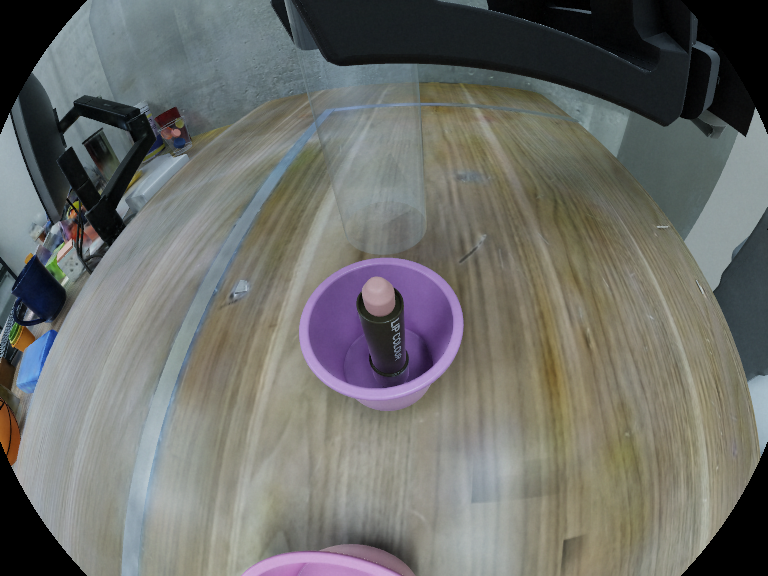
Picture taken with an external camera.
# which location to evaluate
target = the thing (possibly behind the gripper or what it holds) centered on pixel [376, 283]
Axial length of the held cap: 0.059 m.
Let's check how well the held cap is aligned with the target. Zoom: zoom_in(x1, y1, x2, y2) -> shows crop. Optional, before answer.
zoom_in(220, 90, 470, 340)
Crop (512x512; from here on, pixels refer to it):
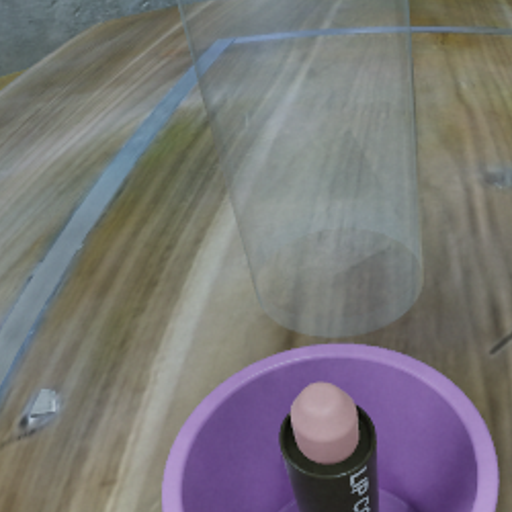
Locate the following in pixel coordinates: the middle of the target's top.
(320,395)
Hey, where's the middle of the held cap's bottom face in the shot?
(338,276)
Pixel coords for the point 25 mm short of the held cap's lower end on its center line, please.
(302,69)
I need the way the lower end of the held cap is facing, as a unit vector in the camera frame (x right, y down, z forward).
[0.13, 0.61, 0.78]
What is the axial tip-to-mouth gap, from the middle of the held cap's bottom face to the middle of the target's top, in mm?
22 mm
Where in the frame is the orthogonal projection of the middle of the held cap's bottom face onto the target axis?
(299,276)
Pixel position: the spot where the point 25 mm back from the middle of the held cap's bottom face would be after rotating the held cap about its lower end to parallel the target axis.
(313,67)
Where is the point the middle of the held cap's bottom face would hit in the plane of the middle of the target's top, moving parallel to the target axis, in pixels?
(351,397)
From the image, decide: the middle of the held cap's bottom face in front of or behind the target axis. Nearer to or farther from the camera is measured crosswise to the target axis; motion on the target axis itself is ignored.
In front
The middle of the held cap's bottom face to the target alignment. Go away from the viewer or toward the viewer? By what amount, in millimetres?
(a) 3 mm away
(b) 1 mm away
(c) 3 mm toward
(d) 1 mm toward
b
